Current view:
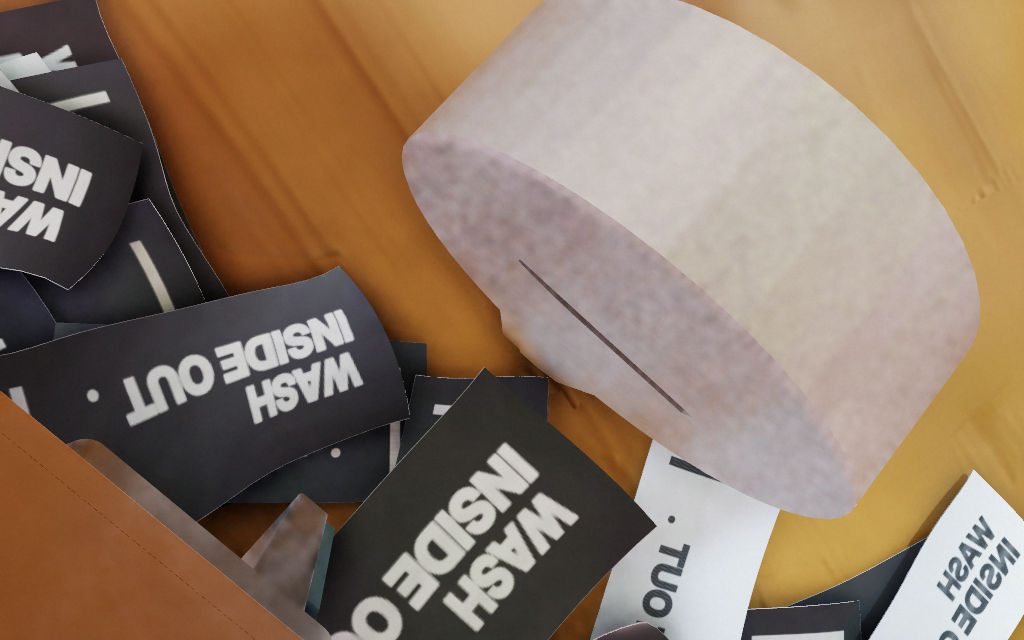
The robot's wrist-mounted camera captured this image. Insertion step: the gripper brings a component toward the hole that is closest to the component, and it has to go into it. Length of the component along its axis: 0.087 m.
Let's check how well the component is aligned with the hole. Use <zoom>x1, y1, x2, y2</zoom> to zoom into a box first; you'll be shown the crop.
<zoom>330, 40, 930, 640</zoom>
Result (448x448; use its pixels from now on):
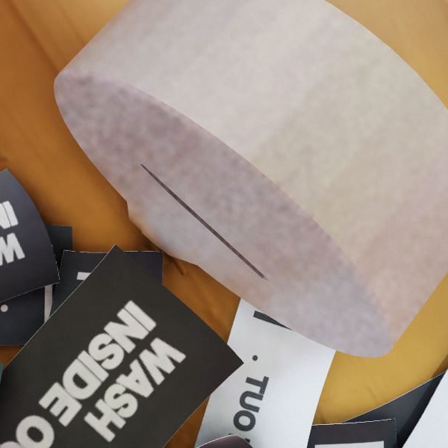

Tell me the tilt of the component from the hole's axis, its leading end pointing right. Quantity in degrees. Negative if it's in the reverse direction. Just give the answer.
1

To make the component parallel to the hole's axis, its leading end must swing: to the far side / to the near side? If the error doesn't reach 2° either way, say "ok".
far side

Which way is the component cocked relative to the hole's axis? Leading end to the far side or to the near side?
near side
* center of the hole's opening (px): [204, 223]
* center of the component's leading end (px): [181, 300]
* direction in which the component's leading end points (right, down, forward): [0.66, -0.74, 0.12]
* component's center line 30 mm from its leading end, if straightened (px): [94, 406]
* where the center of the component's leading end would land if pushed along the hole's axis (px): [229, 243]
